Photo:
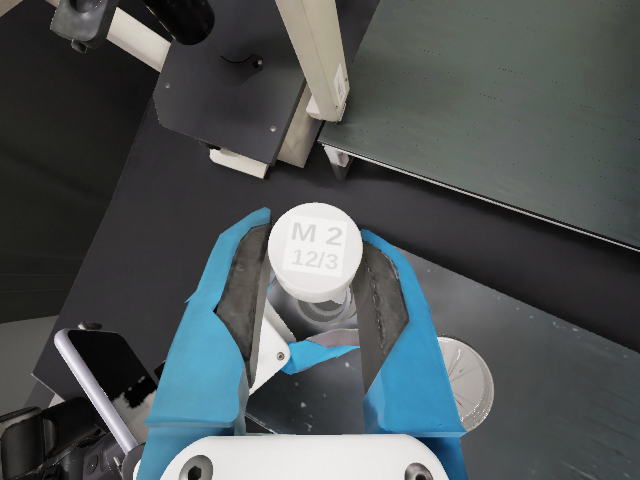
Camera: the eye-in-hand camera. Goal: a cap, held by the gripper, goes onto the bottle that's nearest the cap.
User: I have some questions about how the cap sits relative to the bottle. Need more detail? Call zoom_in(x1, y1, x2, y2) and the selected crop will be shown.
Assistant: zoom_in(240, 180, 460, 400)
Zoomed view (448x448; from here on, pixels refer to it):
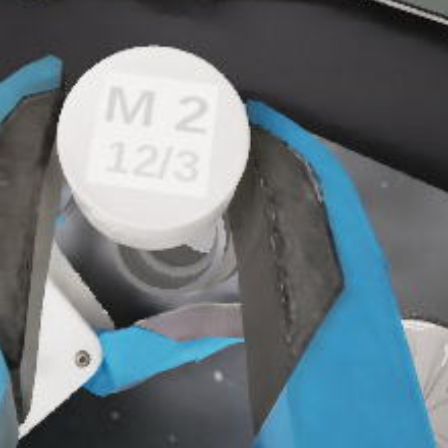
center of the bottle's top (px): (166, 236)
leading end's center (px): (153, 164)
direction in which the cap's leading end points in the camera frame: [-0.02, 0.31, 0.95]
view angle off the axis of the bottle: 11°
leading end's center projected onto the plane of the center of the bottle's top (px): (173, 166)
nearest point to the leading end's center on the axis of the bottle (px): (145, 249)
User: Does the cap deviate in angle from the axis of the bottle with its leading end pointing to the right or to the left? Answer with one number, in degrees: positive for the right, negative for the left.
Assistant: -10
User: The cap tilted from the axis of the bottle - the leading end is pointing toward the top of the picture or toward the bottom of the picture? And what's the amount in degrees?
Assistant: down, 13°
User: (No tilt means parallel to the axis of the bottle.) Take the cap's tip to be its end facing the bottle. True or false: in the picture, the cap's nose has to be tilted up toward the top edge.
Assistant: True
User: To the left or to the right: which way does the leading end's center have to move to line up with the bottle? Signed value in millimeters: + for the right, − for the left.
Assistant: -2
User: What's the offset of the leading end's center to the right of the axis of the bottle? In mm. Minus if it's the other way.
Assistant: 2
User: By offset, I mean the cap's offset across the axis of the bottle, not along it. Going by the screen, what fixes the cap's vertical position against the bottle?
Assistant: Bring it lower
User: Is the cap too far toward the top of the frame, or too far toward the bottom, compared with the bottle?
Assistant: Too far toward the top
